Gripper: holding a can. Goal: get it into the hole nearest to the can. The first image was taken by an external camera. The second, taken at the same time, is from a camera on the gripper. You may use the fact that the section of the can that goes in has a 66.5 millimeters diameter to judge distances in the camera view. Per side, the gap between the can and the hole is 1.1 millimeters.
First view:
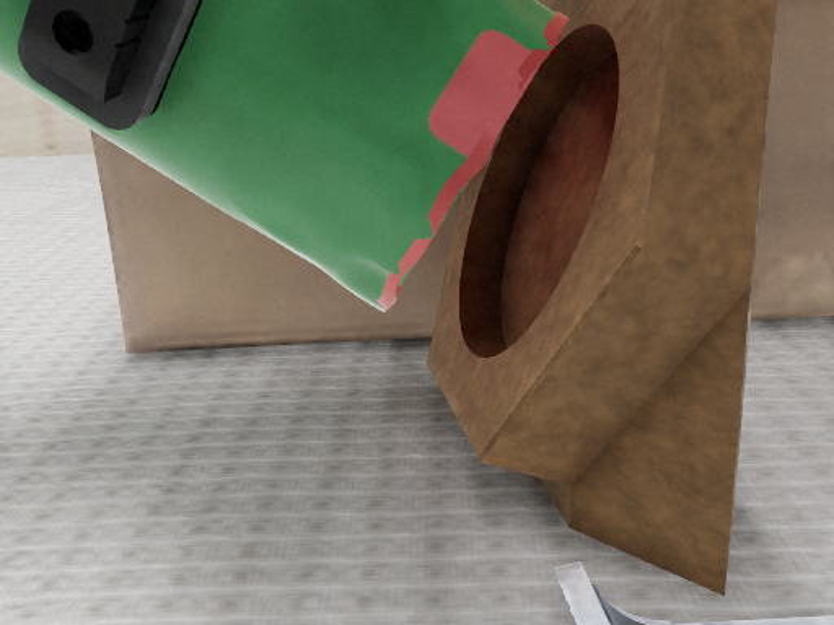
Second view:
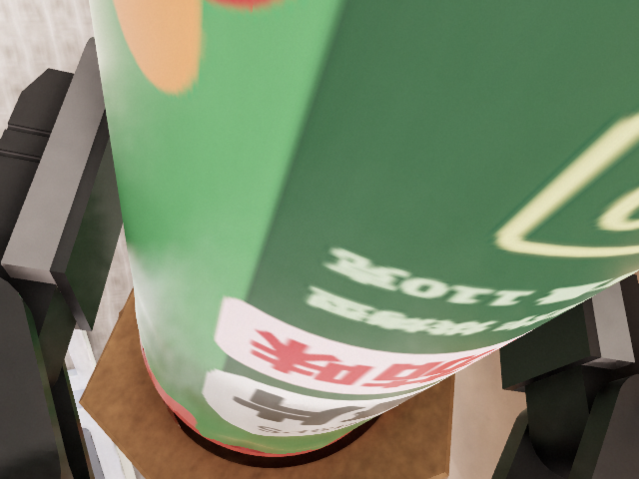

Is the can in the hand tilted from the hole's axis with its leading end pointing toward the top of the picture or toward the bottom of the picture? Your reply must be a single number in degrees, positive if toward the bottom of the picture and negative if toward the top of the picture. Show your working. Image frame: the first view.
Leading end at [477, 172]
50 mm back along its center line: [260, 34]
If it were straight, that would be at [229, 86]
The difference has a component of 62.0 px toward the top of the picture
At about 5.4 px/mm, that's 62.0 / 5.4 = 11.5 mm
Its tail end leans asin(11.5 / 50) = 13° that way, so its leading end points toward the bottom of the picture
So: 13
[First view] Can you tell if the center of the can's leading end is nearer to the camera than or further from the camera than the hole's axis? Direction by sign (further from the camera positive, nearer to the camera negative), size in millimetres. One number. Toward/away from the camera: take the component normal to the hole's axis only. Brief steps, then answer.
The first view: leading end at [477, 172], hole at [526, 193]
The second view: leading end at [275, 319], hole at [280, 336]
Let g be the gap along the axis, d the offset away from the first view's camera, and s the offset downward in the first view
s ≈ -0.6 mm
In the first view it looks 10.6 mm out along the axis: 0.95 g + 0.32 d = 10.6
In the second view it looks -0.2 mm across the axis (right is positive): 1.0 d - 0.1 s = -0.2
Solving: g = 11.2 mm, d = -0.3 mm
So: -0.3
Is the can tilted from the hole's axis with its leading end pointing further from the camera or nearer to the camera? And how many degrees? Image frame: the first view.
Nearer, 13°
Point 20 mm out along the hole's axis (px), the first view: [435, 161]
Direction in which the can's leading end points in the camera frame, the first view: [0.85, 0.53, 0.06]
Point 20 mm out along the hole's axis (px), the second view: [271, 299]
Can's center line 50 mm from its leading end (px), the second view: [321, 226]
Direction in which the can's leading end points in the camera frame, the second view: [-0.24, 0.46, 0.86]
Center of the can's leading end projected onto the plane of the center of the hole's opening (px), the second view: [279, 338]
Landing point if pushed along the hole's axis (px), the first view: [528, 190]
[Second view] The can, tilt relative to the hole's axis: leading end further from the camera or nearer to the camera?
Further
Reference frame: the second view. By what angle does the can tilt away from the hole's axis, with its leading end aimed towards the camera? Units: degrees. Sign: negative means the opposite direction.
-12
